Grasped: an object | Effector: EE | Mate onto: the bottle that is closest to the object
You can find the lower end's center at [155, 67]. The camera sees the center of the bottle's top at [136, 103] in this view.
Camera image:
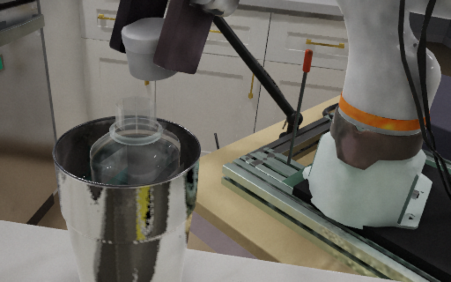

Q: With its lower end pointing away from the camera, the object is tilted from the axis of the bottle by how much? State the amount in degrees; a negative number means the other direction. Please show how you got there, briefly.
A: Lower end at [155, 67]
10 mm back along its center line: [152, 47]
If it were straight, that would be at [155, 45]
The difference has a component of 1.2 px toward the camera
At about 0.62 px/mm, that's 1.2 / 0.62 = 1.9 mm
Its rear end leans asin(1.9 / 10) = 11° that way, so its lower end points away from the camera
Final answer: 11
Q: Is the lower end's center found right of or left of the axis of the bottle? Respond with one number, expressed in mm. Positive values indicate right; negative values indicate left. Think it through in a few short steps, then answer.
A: Lower end at [155, 67], bottle at [136, 103]
Gap along the axis ≈ 14.8 mm
Pushed straight on, it lands at [155, 98]
Its miss has a component of 18.9 px right
Scale that way ≈ 2.22 px/mm
Offset = 18.9 / 2.22 = 8.5 mm
Final answer: 8.5
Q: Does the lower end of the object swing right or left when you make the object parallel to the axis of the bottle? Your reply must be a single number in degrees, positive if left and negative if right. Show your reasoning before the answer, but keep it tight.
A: Lower end at [155, 67]
10 mm back along its center line: [152, 47]
If it were straight, that would be at [155, 45]
The difference has a component of 3.5 px left
At about 2.33 px/mm, that's 3.5 / 2.33 = 1.5 mm
Its rear end leans asin(1.5 / 10) = 9° that way, so its lower end points right
Final answer: 9
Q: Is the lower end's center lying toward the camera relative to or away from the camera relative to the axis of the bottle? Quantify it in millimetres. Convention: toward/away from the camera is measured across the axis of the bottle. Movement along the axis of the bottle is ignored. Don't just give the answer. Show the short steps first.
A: Lower end at [155, 67], bottle at [136, 103]
Gap along the axis ≈ 14.8 mm
Pushed straight on, it lands at [155, 98]
Its miss has a component of 5.4 px away from the camera
Scale that way ≈ 0.85 px/mm
Offset = 5.4 / 0.85 = 6.4 mm
Final answer: away, 6.4 mm
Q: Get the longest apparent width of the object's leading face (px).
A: 52 px
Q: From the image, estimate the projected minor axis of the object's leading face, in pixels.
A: 25 px
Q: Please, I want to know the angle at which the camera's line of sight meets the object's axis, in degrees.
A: 61°
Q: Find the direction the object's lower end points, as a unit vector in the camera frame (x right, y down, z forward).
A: [0.02, 0.76, 0.65]
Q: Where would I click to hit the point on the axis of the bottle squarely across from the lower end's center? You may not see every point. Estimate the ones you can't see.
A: [135, 71]
